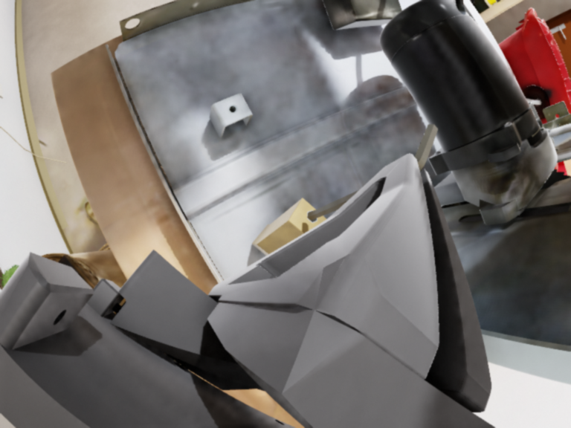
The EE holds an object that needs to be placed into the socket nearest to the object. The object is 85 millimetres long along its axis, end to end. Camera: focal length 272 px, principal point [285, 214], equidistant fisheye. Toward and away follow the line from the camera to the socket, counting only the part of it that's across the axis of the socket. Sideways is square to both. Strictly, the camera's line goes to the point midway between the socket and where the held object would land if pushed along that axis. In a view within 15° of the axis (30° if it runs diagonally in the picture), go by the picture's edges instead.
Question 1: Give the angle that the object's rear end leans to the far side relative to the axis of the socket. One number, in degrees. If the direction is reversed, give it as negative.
-14
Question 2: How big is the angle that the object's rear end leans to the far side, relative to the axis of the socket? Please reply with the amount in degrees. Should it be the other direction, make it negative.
-14
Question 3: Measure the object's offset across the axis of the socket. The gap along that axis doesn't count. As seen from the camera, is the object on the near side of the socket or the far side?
near
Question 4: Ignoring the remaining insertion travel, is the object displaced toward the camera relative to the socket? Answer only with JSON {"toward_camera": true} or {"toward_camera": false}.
{"toward_camera": true}
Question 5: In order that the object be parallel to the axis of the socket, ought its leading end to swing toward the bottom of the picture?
yes
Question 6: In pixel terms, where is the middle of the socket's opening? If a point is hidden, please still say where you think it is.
[312, 216]
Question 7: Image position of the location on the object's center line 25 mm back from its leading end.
[333, 206]
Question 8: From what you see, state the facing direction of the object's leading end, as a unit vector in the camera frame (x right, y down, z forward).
[-0.38, 0.21, 0.90]
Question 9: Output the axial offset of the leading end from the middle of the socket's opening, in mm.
7.6 mm
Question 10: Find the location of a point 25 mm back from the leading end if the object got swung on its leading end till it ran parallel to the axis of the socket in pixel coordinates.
[337, 197]
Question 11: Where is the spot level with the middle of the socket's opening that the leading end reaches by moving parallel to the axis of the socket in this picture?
[303, 221]
